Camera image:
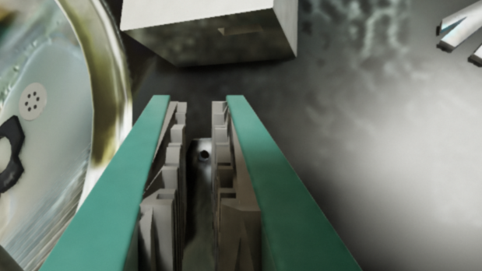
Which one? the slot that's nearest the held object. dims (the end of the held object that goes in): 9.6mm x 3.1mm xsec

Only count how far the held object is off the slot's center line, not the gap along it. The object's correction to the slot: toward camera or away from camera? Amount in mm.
Away from camera, 3 mm.
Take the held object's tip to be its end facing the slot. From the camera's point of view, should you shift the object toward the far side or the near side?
The far side
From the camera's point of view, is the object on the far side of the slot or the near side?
The near side
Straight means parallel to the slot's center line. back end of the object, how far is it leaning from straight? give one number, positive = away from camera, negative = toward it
+14°
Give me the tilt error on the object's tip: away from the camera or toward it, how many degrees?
Toward the camera, 14°
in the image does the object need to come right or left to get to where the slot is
right
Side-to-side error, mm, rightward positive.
-7 mm
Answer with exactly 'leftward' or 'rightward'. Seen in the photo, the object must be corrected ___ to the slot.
rightward
